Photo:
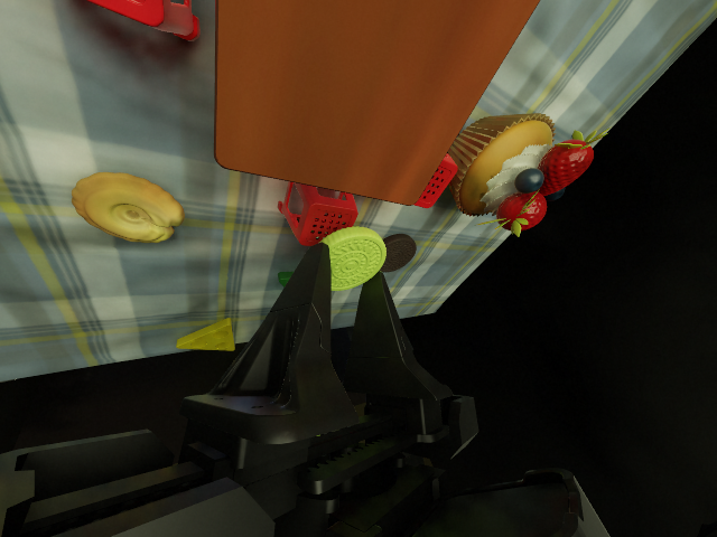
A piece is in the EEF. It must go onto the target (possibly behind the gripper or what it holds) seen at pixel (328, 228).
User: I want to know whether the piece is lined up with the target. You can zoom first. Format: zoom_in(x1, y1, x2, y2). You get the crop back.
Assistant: zoom_in(280, 150, 430, 300)
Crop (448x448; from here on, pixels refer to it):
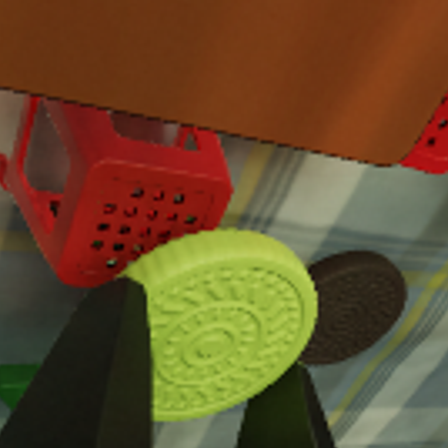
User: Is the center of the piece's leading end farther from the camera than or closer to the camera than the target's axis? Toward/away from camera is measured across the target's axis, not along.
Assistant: farther
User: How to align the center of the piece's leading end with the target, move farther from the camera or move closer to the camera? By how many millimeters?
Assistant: closer, 14 mm
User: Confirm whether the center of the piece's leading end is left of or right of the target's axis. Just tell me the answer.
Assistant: right
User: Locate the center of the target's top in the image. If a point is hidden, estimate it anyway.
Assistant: (145, 234)
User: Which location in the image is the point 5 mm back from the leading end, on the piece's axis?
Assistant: (206, 338)
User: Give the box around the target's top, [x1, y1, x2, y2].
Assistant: [50, 154, 242, 297]
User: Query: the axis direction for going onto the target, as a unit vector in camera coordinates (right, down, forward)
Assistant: [-0.34, -0.72, 0.60]
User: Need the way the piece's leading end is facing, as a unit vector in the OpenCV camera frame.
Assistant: [-0.35, -0.73, 0.59]
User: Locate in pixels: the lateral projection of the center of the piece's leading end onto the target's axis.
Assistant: (163, 276)
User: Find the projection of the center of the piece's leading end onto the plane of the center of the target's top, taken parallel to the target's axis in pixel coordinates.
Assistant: (179, 279)
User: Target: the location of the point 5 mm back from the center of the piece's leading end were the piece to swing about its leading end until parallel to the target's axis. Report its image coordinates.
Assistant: (205, 338)
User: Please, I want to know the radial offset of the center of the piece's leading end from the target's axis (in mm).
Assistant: 15 mm
